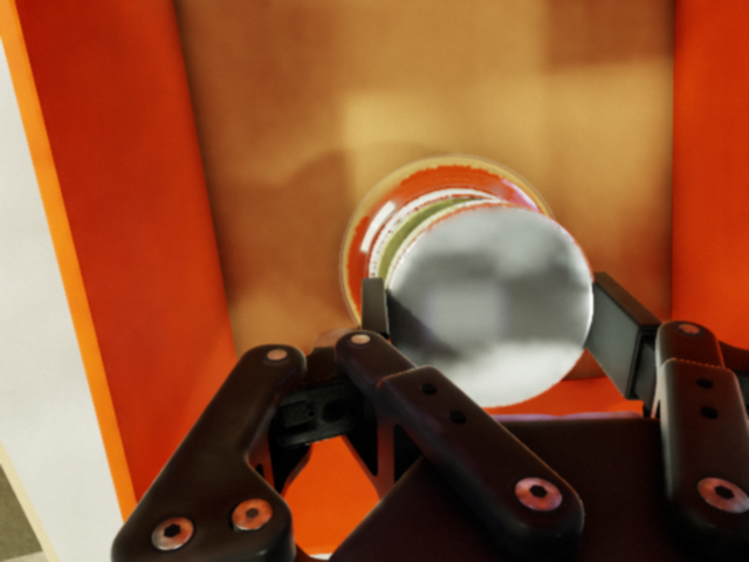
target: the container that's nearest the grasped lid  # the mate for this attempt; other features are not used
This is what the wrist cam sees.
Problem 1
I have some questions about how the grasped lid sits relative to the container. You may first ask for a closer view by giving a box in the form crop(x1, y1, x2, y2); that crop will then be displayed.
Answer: crop(320, 110, 730, 520)
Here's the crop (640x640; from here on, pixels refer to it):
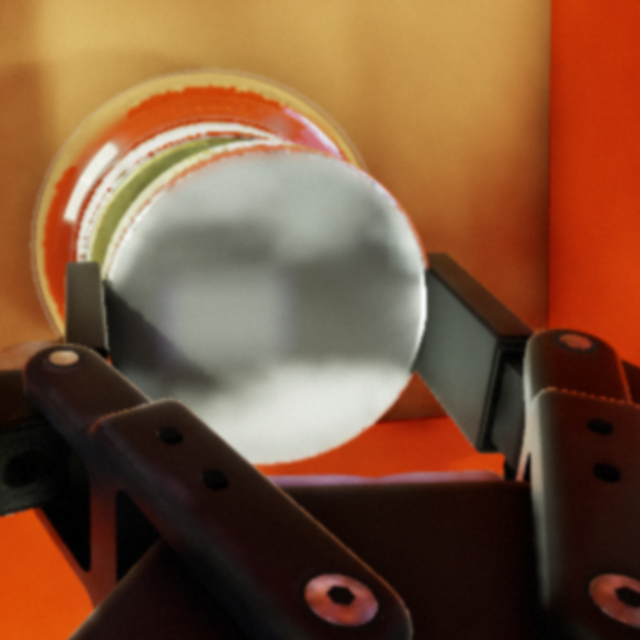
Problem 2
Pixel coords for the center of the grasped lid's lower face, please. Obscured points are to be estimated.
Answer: [254, 296]
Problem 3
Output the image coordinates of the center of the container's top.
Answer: [220, 274]
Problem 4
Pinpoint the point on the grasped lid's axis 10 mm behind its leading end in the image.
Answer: [264, 308]
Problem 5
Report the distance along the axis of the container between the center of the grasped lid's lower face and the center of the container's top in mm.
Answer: 2.7 mm
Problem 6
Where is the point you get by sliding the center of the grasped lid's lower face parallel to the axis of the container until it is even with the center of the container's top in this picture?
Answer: [251, 293]
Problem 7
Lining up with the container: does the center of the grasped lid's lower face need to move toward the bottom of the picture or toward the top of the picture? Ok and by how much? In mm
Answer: 4.1 mm up
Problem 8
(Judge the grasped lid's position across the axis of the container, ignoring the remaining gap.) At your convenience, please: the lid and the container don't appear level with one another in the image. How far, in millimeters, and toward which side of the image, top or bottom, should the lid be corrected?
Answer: Toward the top, 4.1 mm
